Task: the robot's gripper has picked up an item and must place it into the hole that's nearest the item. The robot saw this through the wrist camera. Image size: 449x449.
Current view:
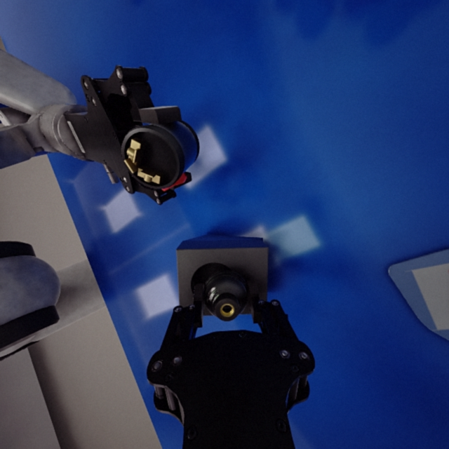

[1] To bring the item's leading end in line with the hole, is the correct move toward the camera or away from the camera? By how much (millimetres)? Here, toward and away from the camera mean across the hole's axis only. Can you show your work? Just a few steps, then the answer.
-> Leading end at (225, 290), hole at (213, 284)
Gap along the axis ≈ 4.2 mm
Pushed straight in, it lands at (225, 288)
Its miss has a component of 4.4 px away from the camera
Scale that way ≈ 0.96 px/mm
Offset = 4.4 / 0.96 = 4.6 mm
=> Toward, 4.6 mm
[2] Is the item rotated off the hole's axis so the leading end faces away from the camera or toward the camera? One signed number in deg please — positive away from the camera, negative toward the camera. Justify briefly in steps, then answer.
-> If it were straight, the item would be seen about 29° from end-on
It's seen about 27° from end-on
Its back end leans 29 - 27 = 2° toward the camera, so its leading end points away from the camera
=> +2
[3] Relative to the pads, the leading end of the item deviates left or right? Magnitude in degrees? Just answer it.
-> 0 deg
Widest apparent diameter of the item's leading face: 44 px
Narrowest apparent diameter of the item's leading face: 41 px
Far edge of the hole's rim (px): (214, 305)
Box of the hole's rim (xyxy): [190, 262, 236, 305]
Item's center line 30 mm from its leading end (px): (227, 309)
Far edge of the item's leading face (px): (226, 311)
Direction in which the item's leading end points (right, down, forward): [-0.04, -0.12, 0.99]
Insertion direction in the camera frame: [-0.04, -0.15, 0.99]
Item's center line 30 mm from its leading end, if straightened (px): (227, 310)
